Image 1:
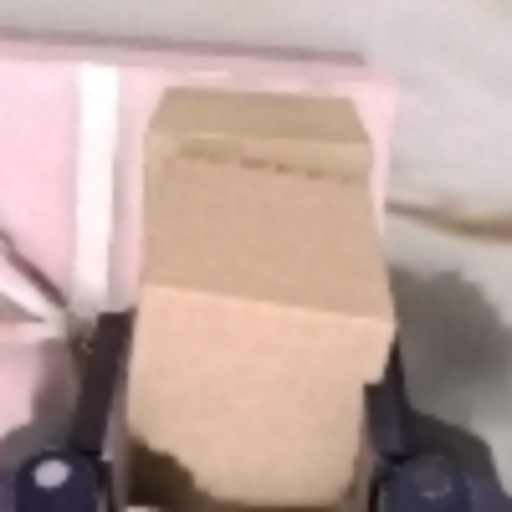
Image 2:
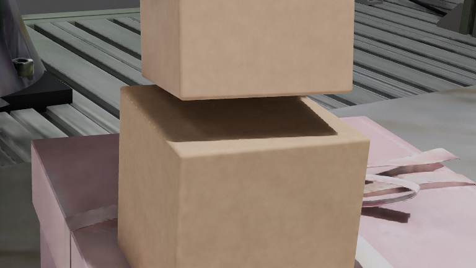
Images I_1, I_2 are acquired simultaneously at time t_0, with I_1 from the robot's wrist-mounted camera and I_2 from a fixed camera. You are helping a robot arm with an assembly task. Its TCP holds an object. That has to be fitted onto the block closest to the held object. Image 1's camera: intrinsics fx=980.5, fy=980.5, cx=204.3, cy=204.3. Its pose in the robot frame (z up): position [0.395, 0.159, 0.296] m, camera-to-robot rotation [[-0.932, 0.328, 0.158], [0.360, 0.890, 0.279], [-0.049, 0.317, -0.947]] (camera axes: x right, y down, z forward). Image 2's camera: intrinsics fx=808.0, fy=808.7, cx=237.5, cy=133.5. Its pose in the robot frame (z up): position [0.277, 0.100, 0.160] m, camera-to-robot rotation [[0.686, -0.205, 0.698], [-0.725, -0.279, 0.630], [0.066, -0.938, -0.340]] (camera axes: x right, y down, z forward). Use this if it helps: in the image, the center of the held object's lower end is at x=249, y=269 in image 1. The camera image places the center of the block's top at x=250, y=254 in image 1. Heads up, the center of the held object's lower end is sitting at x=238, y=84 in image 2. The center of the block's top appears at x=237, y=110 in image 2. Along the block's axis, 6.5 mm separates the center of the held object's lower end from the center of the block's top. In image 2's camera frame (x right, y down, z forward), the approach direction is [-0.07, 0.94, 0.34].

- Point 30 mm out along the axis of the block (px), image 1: x=250, y=312
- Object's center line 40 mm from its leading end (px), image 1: x=245, y=390
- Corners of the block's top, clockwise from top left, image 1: x=143, y=130, x=376, y=145, x=350, y=370, x=135, y=355
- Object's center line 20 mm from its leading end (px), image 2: x=238, y=5
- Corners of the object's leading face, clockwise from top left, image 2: x=141, y=77, x=282, y=72, x=353, y=93, x=180, y=101
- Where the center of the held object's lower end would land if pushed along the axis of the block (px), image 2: x=237, y=109
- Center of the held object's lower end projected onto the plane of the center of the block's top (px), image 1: x=249, y=257
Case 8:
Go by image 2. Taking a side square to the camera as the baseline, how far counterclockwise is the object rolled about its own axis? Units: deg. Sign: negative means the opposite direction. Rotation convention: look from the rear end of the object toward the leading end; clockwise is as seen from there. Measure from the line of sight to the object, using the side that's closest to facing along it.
16.9
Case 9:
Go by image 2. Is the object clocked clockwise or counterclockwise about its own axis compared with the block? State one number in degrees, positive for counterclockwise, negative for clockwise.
-5.7
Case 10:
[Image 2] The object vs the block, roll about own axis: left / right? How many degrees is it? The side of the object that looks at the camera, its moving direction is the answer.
Left, 5.7°
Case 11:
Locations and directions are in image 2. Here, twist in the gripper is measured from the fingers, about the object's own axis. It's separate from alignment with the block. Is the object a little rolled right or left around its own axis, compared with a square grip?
Left
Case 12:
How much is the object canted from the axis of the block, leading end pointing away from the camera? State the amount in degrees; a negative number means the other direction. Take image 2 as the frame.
-9.3
